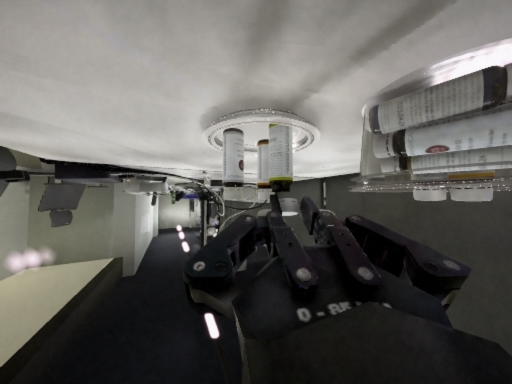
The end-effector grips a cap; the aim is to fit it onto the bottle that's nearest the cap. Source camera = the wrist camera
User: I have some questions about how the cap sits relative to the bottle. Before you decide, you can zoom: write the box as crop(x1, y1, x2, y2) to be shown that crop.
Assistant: crop(230, 160, 330, 260)
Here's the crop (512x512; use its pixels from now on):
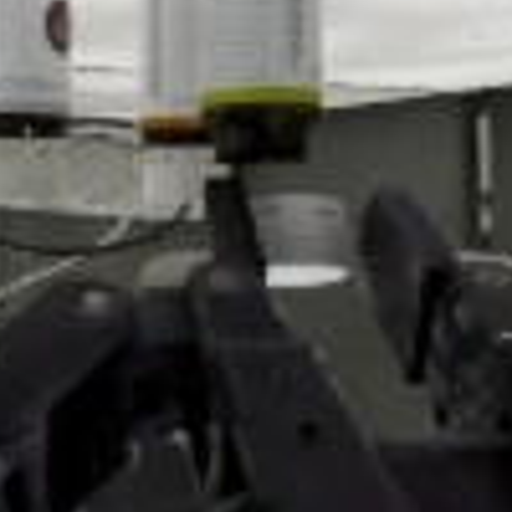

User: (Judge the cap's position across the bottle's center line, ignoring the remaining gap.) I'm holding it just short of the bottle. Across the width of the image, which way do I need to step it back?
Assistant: To the left.

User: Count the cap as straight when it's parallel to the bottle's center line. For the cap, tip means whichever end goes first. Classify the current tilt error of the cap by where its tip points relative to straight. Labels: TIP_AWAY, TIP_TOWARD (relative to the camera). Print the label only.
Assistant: TIP_AWAY

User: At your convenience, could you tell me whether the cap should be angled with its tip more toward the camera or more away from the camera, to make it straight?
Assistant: Toward

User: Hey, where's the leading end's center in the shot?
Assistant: [291, 208]

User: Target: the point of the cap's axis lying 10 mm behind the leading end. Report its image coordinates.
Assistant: [293, 258]

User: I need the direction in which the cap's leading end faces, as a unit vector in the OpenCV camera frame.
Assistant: [0.01, -0.95, 0.31]

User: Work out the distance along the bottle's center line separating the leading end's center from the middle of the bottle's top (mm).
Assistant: 9 mm

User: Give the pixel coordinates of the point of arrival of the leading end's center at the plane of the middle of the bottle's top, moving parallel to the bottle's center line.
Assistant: [290, 163]
